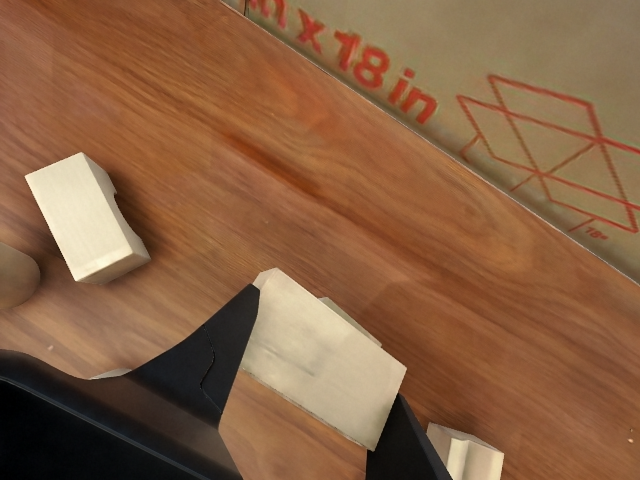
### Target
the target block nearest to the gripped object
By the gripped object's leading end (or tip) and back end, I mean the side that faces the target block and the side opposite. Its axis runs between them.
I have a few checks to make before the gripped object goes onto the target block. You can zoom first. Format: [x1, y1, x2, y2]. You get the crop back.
[120, 170, 430, 480]
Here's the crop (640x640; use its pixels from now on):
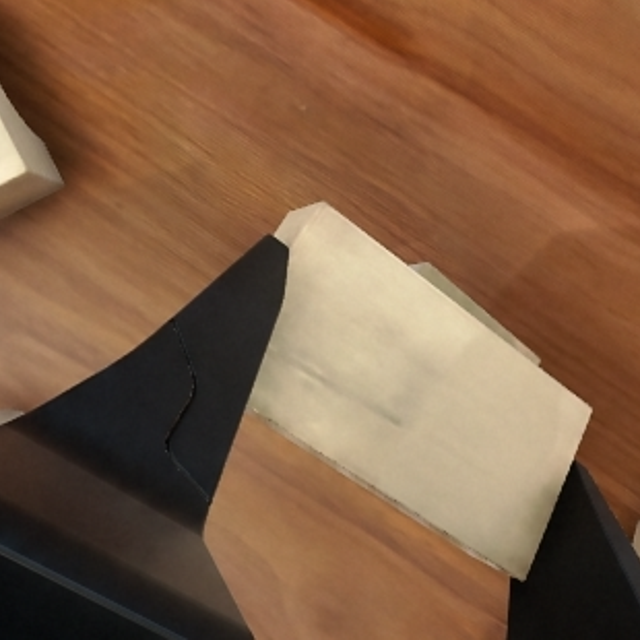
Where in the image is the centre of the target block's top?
(436, 371)
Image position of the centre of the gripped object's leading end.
(383, 387)
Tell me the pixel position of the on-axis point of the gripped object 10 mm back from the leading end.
(413, 394)
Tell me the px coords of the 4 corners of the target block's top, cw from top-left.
(423, 258), (544, 358), (449, 490), (323, 384)
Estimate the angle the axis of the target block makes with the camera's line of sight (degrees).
11 deg
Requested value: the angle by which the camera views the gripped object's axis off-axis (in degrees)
28 deg
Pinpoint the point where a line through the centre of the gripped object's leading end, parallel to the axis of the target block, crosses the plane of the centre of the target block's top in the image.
(375, 376)
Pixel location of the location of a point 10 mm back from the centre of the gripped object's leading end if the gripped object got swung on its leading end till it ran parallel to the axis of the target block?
(389, 396)
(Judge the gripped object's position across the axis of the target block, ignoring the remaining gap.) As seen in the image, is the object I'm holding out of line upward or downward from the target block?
downward
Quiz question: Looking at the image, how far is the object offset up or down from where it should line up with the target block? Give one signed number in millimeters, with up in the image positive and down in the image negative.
-1 mm
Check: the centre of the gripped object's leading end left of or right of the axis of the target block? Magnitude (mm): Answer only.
Left, 11 mm
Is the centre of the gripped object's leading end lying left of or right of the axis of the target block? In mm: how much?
Left, 11 mm
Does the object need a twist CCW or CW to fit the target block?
It needs a 6° twist CW.
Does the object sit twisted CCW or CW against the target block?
It sits twisted 6° CCW.
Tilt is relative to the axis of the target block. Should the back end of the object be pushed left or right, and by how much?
Left, 22°
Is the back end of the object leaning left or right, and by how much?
Right, 22°
